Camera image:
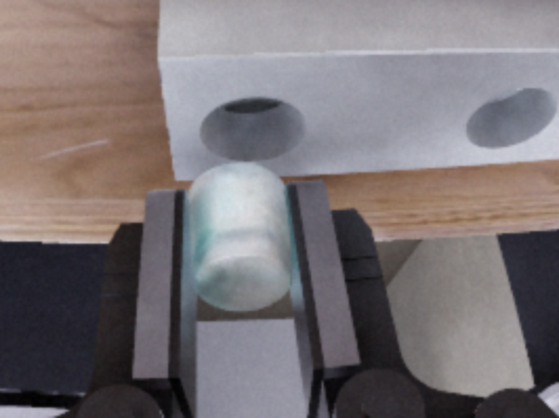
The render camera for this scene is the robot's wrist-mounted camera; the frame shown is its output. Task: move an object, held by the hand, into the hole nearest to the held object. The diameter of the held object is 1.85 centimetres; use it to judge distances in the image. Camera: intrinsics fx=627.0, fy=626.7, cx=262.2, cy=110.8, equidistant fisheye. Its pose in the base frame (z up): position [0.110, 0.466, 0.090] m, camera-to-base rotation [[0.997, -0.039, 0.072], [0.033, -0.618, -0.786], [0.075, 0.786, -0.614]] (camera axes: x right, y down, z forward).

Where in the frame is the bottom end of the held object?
[237, 199]

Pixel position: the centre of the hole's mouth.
[253, 131]

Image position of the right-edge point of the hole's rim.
[306, 127]

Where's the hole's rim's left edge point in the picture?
[199, 135]

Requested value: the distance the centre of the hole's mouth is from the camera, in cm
11.5 cm

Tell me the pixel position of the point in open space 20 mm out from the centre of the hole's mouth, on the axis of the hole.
[261, 228]

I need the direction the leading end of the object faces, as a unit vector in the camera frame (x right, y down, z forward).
[-0.08, -0.61, 0.79]

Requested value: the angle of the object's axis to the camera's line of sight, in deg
46.1 degrees

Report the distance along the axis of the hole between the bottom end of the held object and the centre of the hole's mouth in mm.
9.5 mm

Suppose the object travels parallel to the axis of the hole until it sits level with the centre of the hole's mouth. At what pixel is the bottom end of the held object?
[234, 157]

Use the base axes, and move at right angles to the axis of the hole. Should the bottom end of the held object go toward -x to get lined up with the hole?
no

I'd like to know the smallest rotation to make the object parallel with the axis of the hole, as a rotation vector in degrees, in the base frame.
[14, 0, 0]

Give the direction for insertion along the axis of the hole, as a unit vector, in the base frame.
[0.00, 0.00, -1.00]

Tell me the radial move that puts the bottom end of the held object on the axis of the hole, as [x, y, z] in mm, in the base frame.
[3.4, 8.1, 0.0]

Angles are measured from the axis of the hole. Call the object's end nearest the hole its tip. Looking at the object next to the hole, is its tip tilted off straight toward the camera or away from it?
Its tip is tilted off away from the camera.

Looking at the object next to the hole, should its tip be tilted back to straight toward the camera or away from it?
Its tip should be tilted back toward the camera.

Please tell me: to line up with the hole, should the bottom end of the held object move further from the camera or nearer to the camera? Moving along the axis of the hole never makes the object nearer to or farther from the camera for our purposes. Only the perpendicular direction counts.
nearer

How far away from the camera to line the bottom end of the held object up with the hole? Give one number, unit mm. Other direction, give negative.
-7.9
